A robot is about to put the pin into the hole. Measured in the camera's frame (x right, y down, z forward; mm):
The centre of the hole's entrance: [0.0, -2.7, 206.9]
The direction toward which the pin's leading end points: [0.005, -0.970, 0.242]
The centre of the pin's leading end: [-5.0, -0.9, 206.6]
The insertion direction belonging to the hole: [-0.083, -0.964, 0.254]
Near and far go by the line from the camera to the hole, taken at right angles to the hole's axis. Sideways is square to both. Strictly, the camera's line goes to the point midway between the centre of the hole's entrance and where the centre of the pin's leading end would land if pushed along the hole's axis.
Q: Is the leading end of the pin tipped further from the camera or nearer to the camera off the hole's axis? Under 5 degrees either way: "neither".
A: neither
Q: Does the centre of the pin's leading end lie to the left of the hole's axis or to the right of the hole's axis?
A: Left
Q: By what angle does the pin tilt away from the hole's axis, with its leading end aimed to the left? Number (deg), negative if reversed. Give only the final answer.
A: -5
